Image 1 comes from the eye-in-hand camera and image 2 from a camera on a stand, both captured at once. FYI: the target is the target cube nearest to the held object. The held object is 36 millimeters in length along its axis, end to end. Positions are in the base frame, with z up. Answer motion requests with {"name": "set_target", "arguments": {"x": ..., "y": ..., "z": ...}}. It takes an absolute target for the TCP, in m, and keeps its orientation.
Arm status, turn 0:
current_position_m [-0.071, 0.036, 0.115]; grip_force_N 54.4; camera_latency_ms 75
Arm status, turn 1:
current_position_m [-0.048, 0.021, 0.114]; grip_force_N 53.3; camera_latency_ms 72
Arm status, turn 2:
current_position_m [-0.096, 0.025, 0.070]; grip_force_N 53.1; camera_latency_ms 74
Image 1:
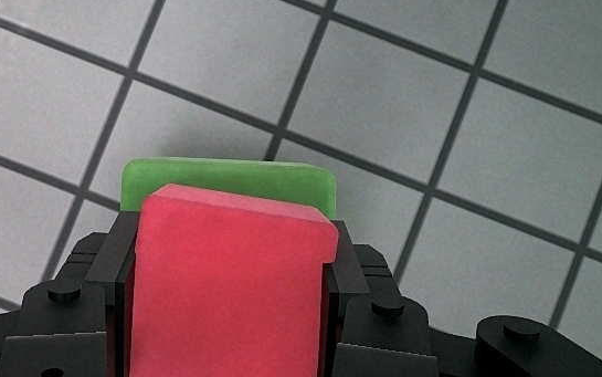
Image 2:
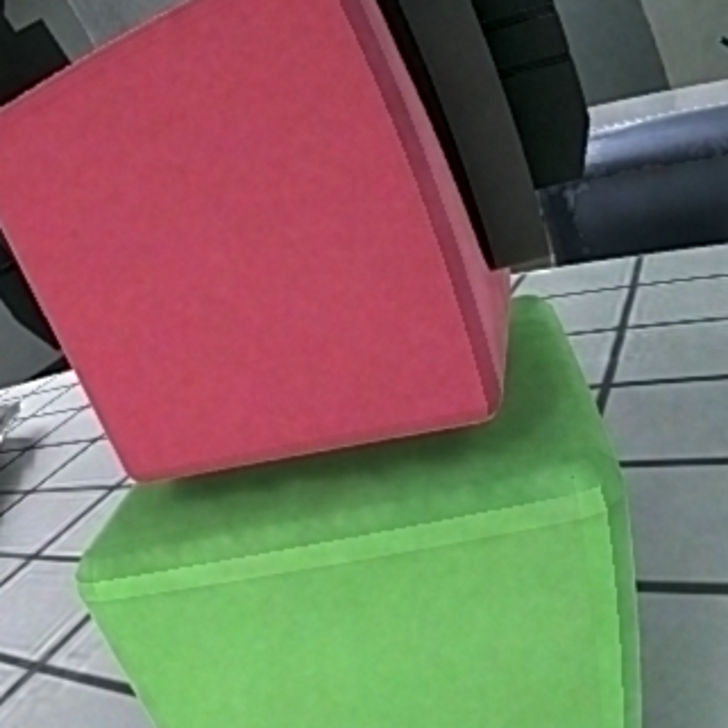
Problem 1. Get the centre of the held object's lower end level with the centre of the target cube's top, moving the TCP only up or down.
{"name": "set_target", "arguments": {"x": -0.096, "y": 0.025, "z": 0.067}}
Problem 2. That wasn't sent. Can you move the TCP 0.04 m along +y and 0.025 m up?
{"name": "set_target", "arguments": {"x": -0.096, "y": 0.065, "z": 0.095}}
